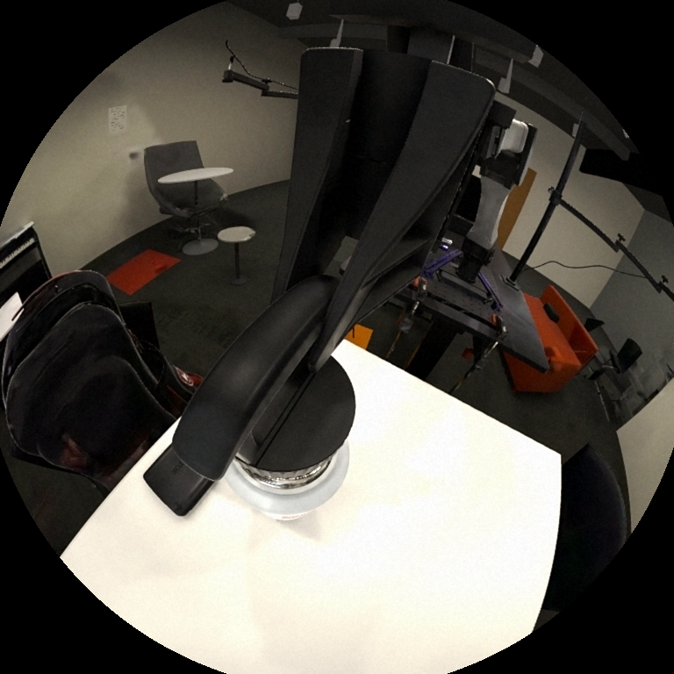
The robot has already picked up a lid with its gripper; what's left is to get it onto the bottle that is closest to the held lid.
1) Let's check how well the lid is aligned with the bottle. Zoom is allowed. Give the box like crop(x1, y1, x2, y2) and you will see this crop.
crop(150, 280, 430, 560)
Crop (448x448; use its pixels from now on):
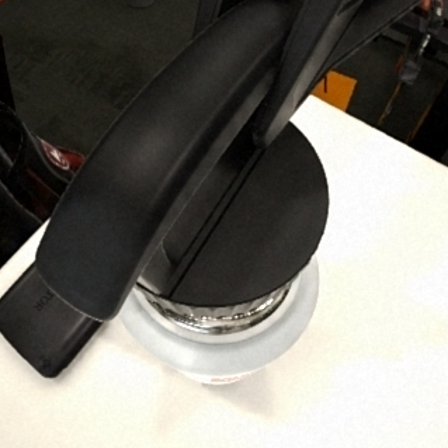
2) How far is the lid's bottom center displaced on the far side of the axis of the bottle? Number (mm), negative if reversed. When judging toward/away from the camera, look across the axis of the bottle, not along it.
4
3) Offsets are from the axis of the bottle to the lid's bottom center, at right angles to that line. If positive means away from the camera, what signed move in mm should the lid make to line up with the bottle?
-4 mm
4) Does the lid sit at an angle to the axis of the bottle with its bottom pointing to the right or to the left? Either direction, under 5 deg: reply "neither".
neither
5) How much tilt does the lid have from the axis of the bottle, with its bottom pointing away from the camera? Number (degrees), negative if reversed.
2
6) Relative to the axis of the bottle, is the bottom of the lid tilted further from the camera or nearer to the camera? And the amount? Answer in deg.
further, 2 deg
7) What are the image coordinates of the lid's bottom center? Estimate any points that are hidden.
(209, 213)
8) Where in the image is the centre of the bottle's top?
(214, 239)
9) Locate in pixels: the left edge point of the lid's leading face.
(106, 207)
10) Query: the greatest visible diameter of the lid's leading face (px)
209 px
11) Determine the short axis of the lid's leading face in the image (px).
190 px
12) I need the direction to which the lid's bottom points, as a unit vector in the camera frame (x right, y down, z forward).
[-0.18, 0.66, 0.73]
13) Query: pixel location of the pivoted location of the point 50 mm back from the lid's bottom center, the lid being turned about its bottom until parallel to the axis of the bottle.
(212, 113)
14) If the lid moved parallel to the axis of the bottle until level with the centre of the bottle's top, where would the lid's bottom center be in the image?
(209, 227)
